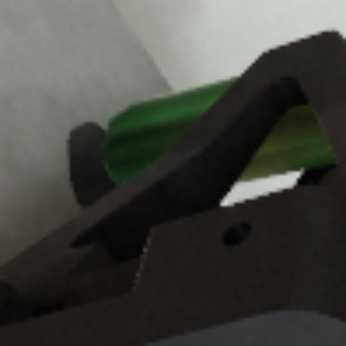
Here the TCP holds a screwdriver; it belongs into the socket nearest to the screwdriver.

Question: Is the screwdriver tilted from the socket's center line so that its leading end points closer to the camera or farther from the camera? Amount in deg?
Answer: farther, 4 deg

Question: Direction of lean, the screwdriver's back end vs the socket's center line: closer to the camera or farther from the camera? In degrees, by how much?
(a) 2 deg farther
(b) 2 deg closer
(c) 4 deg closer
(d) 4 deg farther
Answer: c

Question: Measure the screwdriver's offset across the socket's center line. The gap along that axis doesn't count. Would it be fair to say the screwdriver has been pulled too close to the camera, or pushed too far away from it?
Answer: pushed

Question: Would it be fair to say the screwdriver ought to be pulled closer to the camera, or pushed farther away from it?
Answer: pulled

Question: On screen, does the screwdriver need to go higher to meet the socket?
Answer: No

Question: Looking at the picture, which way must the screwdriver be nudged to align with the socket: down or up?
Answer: Down

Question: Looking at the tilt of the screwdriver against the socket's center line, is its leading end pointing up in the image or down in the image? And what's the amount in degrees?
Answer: up, 8 deg
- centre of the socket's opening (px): (101, 178)
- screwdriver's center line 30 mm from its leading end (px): (260, 123)
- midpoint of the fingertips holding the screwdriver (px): (330, 94)
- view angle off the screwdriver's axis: 59 deg
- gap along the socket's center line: 2.3 mm
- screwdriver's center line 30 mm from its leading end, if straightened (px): (256, 96)
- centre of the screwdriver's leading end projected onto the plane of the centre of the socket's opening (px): (105, 162)
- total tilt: 9 deg
